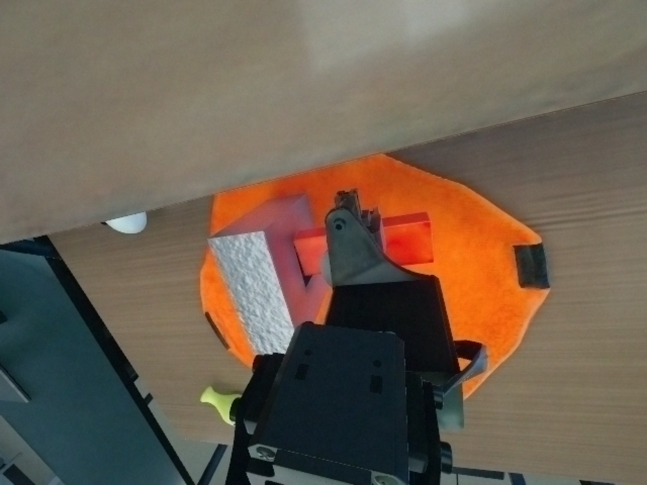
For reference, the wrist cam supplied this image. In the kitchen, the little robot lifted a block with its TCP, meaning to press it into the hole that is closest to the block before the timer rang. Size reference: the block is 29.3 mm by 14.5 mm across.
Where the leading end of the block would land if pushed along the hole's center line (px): (300, 253)
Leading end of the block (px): (301, 253)
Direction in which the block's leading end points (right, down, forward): [-0.95, 0.13, 0.27]

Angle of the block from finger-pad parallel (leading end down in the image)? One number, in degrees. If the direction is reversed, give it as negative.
0
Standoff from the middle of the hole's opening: 1 mm
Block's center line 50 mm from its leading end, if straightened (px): (372, 245)

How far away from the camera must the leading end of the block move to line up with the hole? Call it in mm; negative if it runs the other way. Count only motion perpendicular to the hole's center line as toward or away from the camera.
6

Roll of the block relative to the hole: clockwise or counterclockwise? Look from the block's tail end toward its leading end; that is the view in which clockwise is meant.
Counterclockwise
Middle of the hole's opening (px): (303, 261)

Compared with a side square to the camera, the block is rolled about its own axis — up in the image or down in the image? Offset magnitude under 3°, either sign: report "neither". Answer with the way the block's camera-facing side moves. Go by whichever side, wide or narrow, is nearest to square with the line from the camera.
Down
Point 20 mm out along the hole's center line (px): (330, 258)

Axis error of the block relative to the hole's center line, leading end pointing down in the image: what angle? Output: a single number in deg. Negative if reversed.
1
